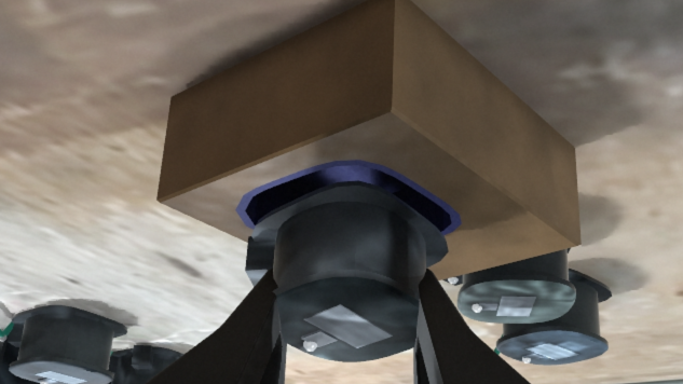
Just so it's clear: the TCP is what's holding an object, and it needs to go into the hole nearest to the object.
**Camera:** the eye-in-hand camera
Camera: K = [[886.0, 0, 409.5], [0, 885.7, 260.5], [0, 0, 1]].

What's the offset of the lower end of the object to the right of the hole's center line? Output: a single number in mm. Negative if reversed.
0.3

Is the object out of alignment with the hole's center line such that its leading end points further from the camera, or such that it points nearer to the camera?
further

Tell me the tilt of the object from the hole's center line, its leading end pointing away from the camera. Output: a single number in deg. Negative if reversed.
9

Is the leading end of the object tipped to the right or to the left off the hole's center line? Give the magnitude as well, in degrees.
1° left

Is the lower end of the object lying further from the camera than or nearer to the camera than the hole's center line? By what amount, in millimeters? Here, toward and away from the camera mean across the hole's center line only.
3.8 mm further

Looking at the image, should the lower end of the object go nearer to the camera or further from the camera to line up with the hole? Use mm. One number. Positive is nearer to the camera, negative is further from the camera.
3.8

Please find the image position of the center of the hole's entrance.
[345, 216]

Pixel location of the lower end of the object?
[345, 240]

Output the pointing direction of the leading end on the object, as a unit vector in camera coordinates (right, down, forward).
[-0.01, -0.86, 0.52]

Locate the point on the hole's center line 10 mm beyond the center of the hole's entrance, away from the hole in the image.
[343, 260]

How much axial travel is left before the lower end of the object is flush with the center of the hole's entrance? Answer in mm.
3.9 mm

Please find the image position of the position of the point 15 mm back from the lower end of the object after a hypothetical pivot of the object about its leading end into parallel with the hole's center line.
[342, 306]

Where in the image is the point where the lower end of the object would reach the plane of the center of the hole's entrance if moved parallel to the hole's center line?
[346, 224]
